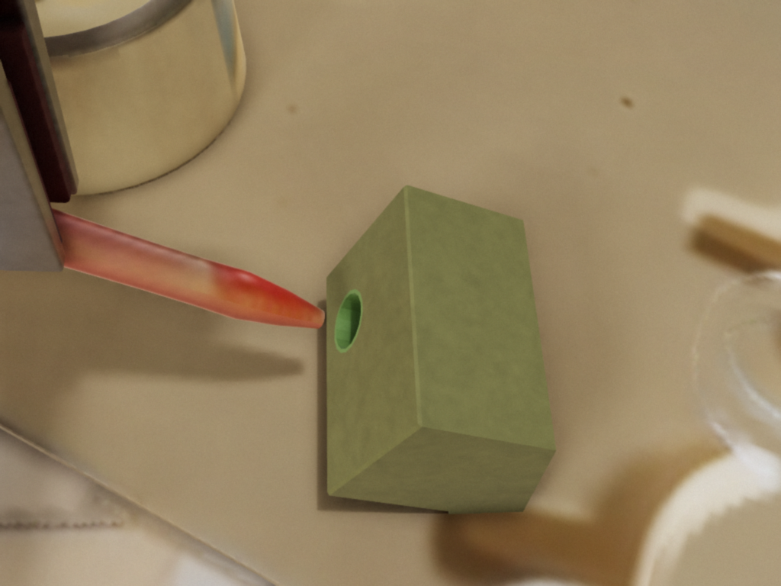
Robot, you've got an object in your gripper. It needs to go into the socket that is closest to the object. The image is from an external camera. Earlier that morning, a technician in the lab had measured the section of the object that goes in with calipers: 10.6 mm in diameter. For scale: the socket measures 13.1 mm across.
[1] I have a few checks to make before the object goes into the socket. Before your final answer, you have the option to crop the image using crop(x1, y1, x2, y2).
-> crop(90, 150, 410, 470)
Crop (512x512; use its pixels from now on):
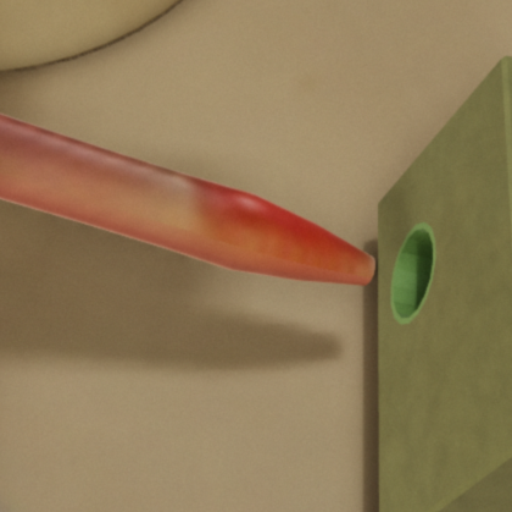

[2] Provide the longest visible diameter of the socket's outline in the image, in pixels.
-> 92

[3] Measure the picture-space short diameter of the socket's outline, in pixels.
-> 35

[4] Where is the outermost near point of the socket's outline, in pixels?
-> (430, 277)

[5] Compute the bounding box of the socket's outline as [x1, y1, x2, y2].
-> [393, 228, 432, 318]

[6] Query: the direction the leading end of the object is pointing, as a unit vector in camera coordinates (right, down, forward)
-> [0.81, 0.28, 0.51]

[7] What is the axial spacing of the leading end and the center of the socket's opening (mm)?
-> 8

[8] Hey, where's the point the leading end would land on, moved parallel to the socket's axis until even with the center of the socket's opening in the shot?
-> (418, 282)

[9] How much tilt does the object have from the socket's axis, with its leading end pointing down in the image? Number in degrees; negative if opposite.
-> 4

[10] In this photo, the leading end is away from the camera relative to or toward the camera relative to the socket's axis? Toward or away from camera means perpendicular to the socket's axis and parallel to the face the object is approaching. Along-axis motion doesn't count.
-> Toward

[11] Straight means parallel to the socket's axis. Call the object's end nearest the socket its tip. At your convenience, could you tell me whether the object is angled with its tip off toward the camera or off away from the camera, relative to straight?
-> Away

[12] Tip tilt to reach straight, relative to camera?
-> 6° toward the camera.
